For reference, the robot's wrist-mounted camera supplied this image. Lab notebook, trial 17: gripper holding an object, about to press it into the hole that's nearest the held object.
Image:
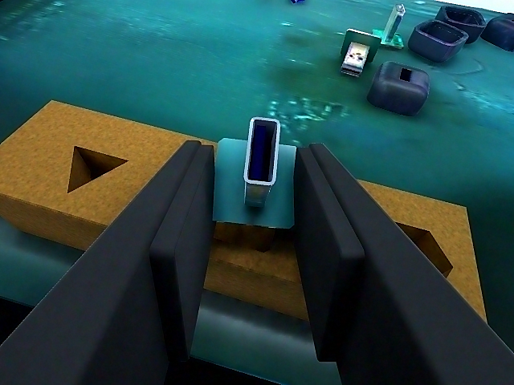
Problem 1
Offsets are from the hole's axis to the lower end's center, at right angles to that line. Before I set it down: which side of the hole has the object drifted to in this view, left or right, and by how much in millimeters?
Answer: Right, 3.3 millimeters
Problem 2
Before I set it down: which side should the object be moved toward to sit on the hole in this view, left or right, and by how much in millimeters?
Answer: Left, 3.3 millimeters
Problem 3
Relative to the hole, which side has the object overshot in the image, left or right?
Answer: Right
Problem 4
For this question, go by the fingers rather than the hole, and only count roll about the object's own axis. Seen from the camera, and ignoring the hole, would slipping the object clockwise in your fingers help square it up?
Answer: No
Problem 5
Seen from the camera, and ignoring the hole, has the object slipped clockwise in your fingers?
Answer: Yes
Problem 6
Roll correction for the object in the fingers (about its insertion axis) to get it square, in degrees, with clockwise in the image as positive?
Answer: -5°
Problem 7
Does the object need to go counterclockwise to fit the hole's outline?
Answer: No
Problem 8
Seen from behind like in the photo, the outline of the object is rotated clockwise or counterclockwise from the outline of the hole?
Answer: counterclockwise
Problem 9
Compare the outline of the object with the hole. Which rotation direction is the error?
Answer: Counterclockwise
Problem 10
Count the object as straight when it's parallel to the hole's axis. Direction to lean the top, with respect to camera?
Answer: Away from the camera.
